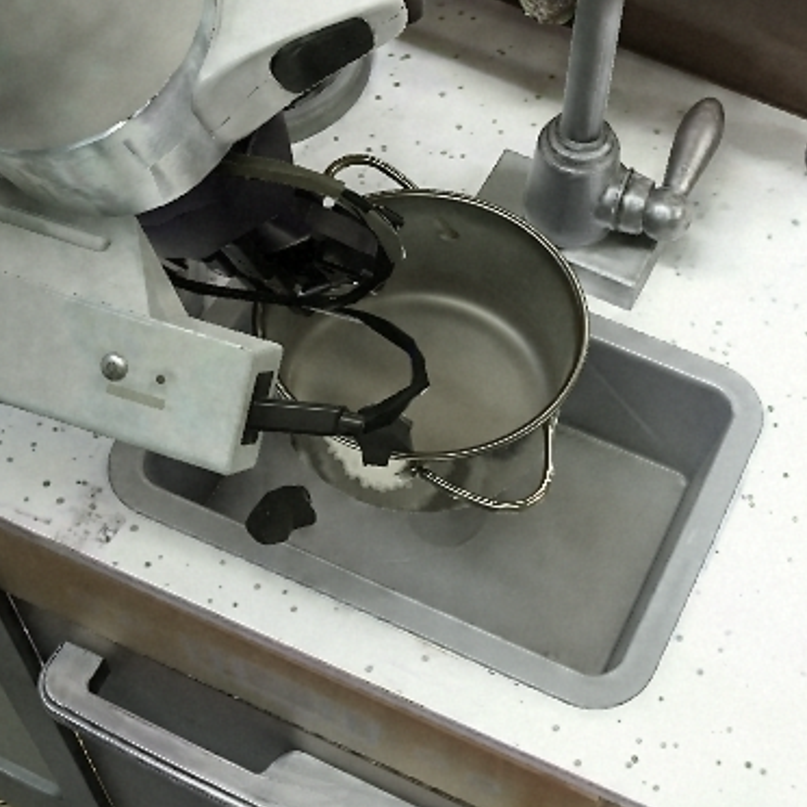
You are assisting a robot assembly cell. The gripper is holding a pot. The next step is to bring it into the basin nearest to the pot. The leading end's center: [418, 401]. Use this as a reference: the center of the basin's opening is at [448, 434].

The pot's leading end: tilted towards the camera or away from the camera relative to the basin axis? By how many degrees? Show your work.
If it were straight, the pot would be seen about 33° from end-on
It's seen about 32° from end-on
Its top leans 33 - 32 = 1° towards the camera, so its leading end points away from the camera
Answer: away, 1°
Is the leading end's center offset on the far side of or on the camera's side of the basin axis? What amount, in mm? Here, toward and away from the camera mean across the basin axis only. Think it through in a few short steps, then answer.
Leading end at [418, 401], basin at [448, 434]
Gap along the axis ≈ 32.2 mm
Pushed straight in, it lands at [418, 441]
Its miss has a component of 7.9 px towards the camera
Scale that way ≈ 1.91 px/mm
Offset = 7.9 / 1.91 = 4.1 mm
Answer: camera's side, 4.1 mm
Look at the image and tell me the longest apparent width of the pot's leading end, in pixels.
247 px
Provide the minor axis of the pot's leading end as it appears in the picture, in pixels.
204 px
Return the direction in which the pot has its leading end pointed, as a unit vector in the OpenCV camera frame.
[-0.13, 0.50, 0.86]
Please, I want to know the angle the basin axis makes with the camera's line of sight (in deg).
32°
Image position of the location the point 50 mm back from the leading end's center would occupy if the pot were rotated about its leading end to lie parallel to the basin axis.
[420, 332]
